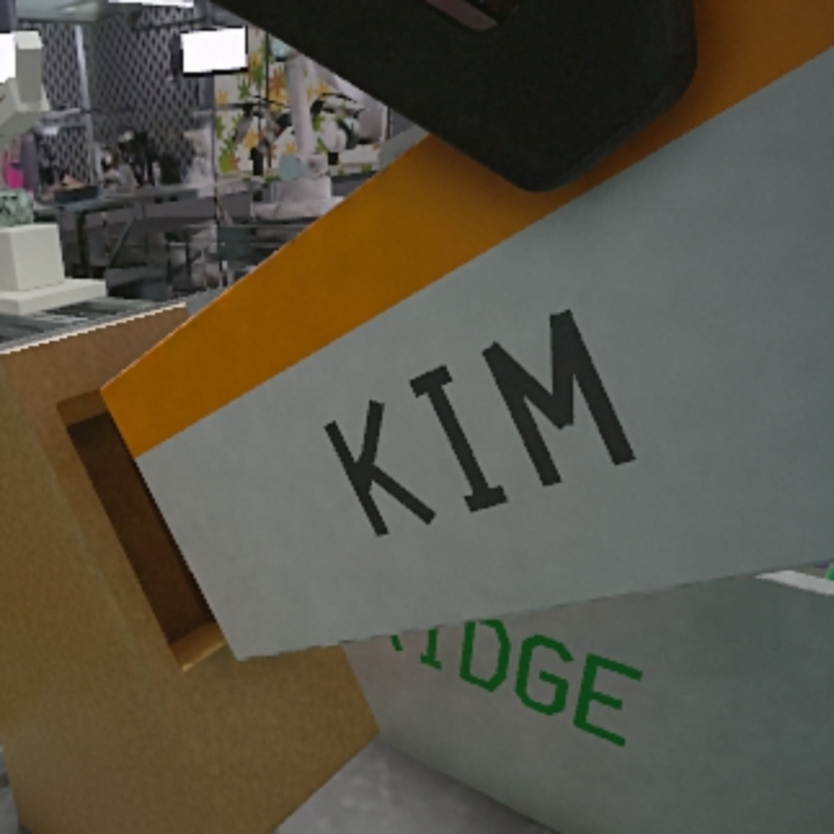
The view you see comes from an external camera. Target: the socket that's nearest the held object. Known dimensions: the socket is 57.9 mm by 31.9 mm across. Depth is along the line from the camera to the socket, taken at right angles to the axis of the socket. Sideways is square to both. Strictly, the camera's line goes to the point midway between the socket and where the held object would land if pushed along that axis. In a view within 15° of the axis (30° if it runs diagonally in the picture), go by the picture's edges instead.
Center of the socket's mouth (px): [176, 511]
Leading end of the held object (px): [220, 499]
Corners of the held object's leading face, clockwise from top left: [96, 390], [206, 348], [327, 592], [235, 662]
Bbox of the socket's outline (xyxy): [53, 364, 283, 673]
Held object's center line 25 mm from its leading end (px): [311, 459]
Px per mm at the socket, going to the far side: 3.8
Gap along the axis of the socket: 12.3 mm
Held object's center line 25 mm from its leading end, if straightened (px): [310, 460]
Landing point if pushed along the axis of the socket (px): [184, 514]
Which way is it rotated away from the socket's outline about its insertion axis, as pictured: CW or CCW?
CCW
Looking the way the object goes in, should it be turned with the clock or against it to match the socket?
With it
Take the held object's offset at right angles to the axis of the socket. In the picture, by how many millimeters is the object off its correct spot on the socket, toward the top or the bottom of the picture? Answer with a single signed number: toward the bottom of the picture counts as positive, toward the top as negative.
+1.2 mm
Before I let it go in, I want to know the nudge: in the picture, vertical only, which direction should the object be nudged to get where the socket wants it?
Up
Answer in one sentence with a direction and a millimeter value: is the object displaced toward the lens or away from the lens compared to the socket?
It is displaced 1.5 mm away from the lens.
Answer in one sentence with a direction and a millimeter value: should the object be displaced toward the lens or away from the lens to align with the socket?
It should be displaced 1.5 mm toward the lens.
